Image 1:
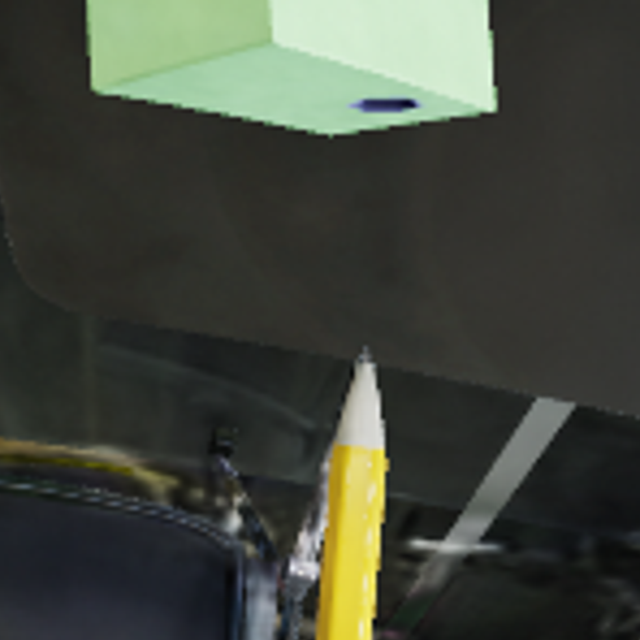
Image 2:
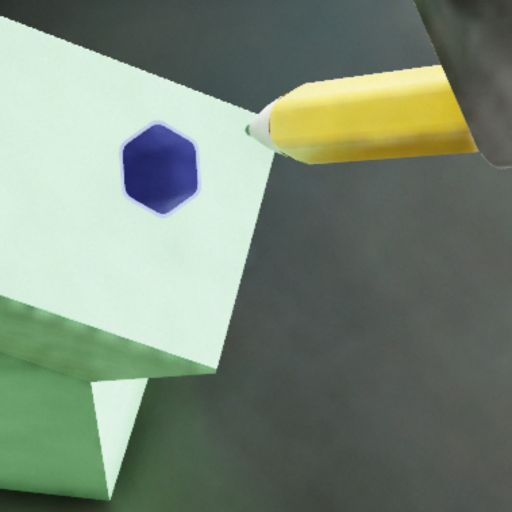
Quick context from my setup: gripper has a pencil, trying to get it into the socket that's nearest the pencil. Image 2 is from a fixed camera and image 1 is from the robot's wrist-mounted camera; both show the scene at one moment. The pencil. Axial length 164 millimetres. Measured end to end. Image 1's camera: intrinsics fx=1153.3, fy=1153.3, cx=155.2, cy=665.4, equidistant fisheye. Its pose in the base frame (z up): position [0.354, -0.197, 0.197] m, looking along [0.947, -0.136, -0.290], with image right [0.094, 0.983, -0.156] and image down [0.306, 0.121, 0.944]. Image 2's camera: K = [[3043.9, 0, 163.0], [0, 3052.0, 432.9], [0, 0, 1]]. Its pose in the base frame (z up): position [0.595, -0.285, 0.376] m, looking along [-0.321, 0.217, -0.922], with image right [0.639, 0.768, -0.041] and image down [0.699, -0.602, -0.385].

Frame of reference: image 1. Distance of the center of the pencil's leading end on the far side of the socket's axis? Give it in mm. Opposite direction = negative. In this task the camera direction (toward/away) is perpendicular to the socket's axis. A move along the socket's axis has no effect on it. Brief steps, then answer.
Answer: Image 1: leading end at (366, 345), socket at (385, 104)
Image 2: leading end at (247, 130), socket at (160, 169)
Let g be the gap along the axis, d the offset away from image 1's camera, and s the offset to the right in image 1
s ≈ -4.1 mm
In image 1 it looks 31.8 mm out along the axis: 0.98 g + 0.21 d = 31.8
In image 2 it looks -1.8 mm across the axis (down is positive): 0.9 d - 0.43 s = -1.8
Solving: g = 33.3 mm, d = -4.0 mm
=> -4.0
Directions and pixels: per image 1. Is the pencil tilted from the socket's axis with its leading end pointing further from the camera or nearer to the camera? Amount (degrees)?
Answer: 0 degrees
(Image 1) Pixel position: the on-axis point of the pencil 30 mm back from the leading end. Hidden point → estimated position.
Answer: (349, 565)
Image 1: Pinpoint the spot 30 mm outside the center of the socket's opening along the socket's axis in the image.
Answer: (396, 319)
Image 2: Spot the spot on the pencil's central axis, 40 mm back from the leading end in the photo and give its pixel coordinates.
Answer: (419, 113)
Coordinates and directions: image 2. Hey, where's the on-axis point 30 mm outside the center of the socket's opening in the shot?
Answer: (283, 141)
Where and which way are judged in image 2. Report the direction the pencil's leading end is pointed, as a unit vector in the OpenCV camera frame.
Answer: [-0.35, -0.06, 0.94]
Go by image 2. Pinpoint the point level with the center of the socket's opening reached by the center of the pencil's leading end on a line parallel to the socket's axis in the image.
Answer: (112, 162)
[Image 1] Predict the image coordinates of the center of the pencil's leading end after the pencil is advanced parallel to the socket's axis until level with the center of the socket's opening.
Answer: (355, 99)
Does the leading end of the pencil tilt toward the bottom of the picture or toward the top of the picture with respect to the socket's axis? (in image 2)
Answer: Up
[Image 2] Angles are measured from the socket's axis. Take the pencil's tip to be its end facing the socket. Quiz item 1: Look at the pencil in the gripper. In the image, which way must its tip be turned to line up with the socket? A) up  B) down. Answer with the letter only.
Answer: B
